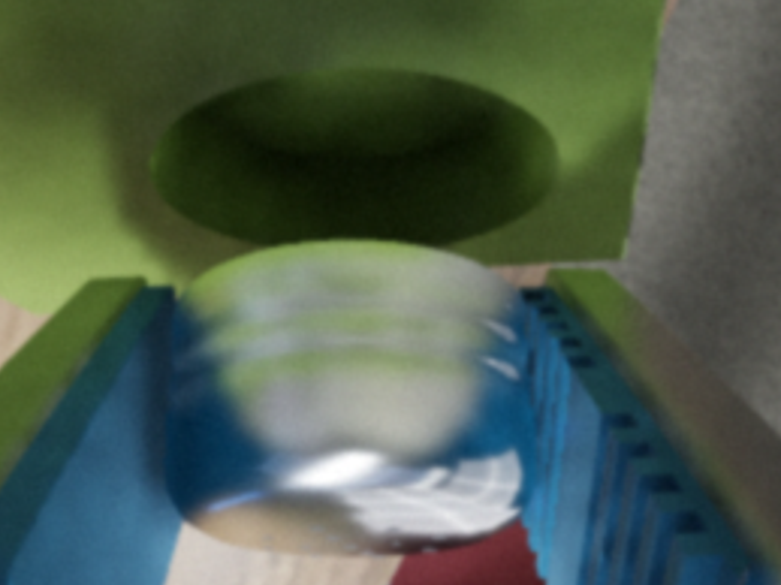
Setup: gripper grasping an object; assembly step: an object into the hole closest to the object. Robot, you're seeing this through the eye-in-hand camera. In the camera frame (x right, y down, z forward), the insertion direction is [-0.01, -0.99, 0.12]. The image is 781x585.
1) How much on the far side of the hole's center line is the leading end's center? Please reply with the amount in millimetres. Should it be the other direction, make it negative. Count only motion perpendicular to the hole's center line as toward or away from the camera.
5.6
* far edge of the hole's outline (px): (356, 253)
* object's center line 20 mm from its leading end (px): (351, 534)

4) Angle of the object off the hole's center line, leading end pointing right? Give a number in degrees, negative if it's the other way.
0
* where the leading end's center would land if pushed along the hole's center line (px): (349, 205)
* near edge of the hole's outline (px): (355, 67)
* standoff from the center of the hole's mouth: 12.7 mm
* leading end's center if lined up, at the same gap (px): (357, 308)
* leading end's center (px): (350, 326)

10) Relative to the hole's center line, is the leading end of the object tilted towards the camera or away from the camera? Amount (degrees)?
away, 7°

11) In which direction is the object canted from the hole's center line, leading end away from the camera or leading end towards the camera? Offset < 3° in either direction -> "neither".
away
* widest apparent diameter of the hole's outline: 411 px
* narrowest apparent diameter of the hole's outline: 185 px
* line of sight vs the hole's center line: 64°
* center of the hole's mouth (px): (355, 180)
